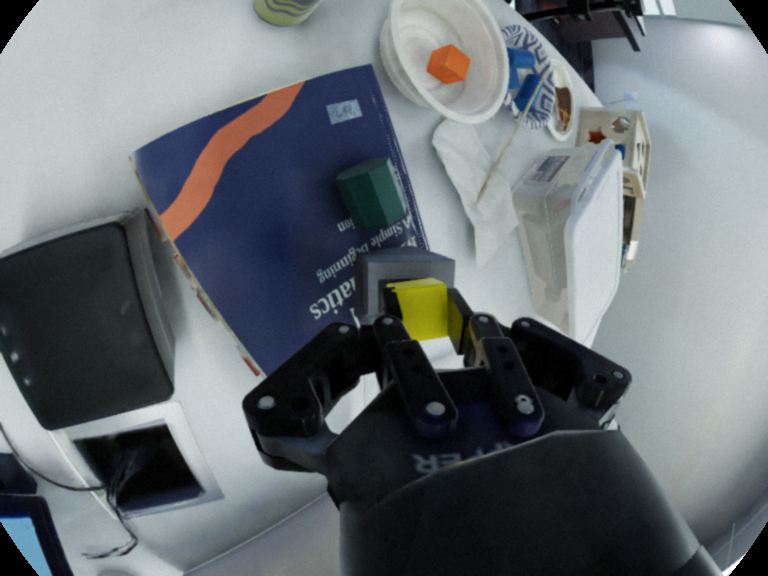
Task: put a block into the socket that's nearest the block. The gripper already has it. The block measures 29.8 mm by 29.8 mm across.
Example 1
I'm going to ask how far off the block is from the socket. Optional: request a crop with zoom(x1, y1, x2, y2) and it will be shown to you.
zoom(360, 240, 470, 350)
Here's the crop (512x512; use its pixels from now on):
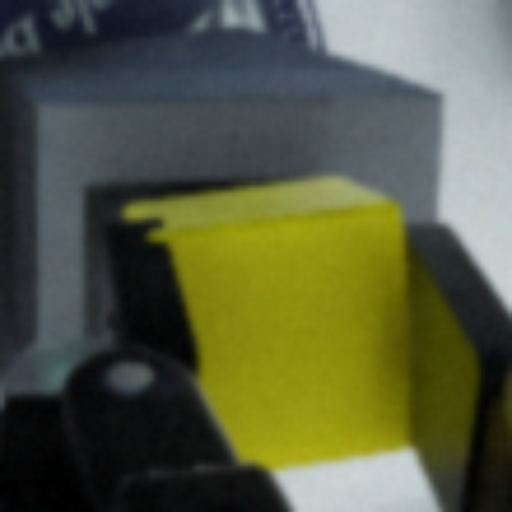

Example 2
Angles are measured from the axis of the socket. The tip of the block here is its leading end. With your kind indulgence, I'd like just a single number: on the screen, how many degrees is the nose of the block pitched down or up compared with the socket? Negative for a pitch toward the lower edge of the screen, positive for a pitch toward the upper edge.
-6°

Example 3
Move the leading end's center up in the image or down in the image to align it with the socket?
Down

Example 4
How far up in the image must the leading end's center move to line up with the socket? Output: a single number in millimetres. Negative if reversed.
-3.2

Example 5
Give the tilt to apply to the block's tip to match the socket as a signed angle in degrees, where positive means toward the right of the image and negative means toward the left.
-5°

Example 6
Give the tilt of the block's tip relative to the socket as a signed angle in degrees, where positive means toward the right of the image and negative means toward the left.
+5°

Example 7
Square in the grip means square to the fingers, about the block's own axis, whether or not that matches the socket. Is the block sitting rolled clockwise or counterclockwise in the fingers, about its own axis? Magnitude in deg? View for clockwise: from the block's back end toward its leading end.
7° counterclockwise

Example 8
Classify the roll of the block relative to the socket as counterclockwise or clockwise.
Counterclockwise

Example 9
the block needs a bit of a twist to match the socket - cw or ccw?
cw
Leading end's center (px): [245, 298]
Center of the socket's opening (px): [188, 283]
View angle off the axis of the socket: 20°
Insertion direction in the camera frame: [-0.17, -0.23, 0.96]
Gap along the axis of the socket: 19.0 mm
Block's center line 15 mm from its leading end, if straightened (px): [275, 332]
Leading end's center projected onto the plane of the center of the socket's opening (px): [212, 261]
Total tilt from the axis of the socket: 8°
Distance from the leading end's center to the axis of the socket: 4.8 mm
